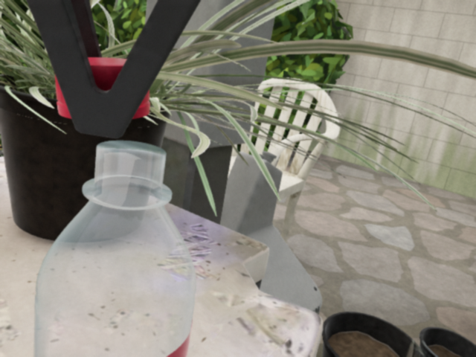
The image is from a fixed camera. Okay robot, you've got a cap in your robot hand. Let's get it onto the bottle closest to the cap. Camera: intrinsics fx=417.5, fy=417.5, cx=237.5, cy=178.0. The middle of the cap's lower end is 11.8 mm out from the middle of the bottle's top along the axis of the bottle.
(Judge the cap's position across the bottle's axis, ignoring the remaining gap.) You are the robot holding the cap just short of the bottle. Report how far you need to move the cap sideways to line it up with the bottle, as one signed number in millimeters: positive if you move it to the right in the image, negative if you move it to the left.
+10.5 mm
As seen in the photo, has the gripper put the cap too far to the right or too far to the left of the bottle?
It has put it too far to the left.
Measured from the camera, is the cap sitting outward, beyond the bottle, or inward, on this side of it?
Outward
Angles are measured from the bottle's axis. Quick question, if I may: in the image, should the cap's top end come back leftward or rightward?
It should come back 7° rightward.
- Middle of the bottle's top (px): (132, 149)
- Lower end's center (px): (105, 111)
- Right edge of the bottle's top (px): (166, 152)
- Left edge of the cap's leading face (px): (58, 111)
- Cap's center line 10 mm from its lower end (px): (103, 83)
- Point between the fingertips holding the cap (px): (102, 123)
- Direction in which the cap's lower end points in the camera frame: [-0.05, 0.94, 0.34]
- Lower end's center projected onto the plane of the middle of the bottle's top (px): (103, 142)
